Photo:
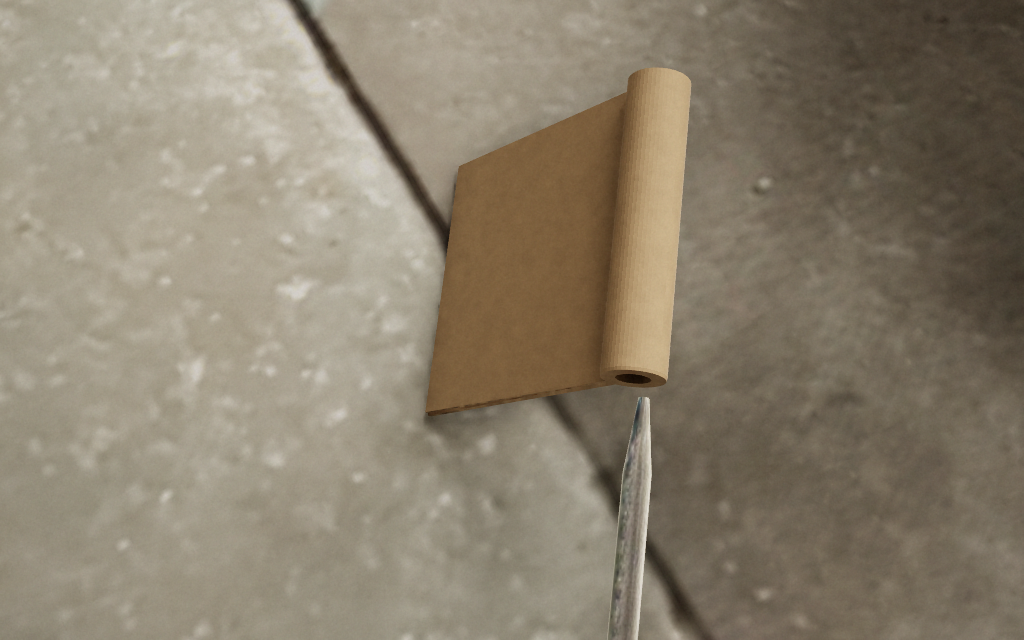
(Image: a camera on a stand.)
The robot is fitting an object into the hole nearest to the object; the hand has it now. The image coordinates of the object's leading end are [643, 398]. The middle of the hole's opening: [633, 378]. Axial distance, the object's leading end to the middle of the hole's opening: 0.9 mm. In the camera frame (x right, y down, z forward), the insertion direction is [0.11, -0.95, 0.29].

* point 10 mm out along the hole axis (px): [628, 434]
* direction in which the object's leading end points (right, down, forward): [0.12, -0.95, 0.30]
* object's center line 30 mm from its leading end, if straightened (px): [629, 563]
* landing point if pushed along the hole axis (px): [644, 393]

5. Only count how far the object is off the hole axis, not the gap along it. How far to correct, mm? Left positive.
2 mm

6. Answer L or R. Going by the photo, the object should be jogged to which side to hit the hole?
L

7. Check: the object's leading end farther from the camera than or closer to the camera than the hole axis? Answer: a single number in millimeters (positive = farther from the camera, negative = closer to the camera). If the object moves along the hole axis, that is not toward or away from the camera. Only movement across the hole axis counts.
+10
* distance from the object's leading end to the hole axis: 10 mm
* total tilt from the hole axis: 1 deg
